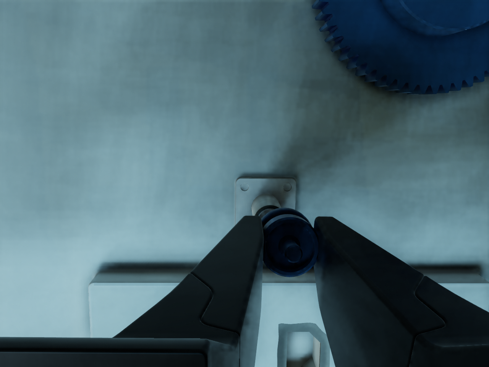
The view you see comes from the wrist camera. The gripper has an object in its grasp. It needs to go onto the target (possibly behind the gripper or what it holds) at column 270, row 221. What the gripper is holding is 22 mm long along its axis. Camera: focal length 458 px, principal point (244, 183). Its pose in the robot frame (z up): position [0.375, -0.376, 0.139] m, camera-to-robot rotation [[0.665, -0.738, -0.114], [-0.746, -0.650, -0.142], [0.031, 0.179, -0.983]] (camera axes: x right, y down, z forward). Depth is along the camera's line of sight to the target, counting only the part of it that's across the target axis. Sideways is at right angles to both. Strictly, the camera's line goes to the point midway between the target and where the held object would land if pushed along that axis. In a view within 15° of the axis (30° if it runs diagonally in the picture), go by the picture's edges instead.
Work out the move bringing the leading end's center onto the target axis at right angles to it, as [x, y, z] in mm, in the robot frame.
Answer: [0.2, 4.7, 0.0]

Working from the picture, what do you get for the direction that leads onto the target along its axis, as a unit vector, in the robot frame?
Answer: [0.00, 0.00, -1.00]

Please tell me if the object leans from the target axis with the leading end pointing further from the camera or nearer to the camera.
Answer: Further

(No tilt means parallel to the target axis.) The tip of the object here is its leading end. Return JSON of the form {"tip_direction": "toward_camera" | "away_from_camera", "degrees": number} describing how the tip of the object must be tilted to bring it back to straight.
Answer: {"tip_direction": "toward_camera", "degrees": 7}

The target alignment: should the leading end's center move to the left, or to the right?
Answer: Left

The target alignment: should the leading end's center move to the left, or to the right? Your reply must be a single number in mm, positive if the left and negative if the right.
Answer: 2.0

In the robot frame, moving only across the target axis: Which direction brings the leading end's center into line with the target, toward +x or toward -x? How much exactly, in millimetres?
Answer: 0.2 mm +x

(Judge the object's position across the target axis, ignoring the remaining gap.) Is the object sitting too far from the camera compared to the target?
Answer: Yes
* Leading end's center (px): (283, 236)
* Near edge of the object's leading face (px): (273, 209)
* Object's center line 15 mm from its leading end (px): (290, 247)
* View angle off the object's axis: 11°
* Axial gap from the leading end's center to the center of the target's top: 2.3 mm
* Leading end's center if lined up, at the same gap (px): (270, 223)
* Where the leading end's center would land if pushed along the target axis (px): (282, 233)
